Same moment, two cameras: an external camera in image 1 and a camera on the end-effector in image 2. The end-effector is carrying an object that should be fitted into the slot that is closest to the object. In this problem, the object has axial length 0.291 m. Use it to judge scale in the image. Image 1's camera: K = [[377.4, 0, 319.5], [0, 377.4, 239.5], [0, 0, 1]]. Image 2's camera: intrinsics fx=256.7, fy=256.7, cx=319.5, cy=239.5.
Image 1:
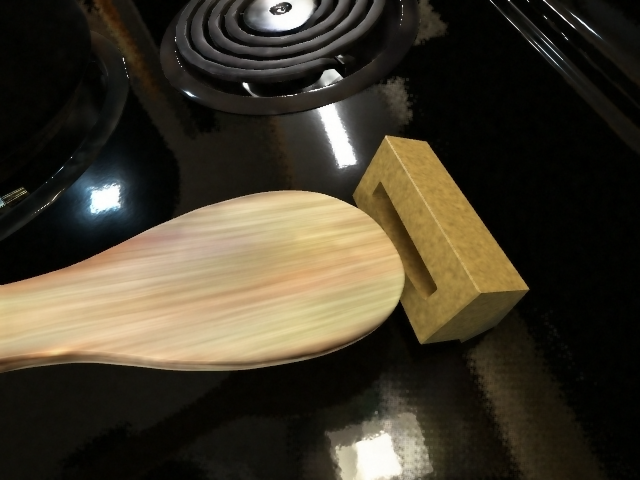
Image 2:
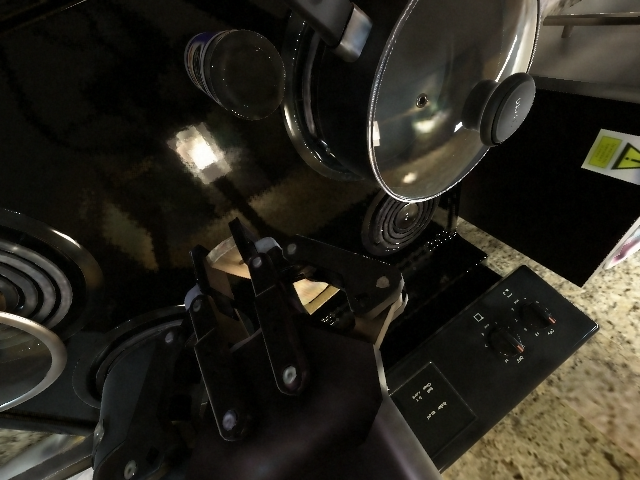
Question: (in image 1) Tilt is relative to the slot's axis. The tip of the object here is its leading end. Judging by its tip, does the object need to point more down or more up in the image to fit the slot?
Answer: down
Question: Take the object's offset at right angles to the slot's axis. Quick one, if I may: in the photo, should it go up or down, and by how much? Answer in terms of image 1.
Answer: Up, 2.6 mm
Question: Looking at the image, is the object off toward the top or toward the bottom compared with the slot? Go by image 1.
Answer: It's off toward the bottom of the image.
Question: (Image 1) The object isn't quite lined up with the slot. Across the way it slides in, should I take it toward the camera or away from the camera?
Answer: away
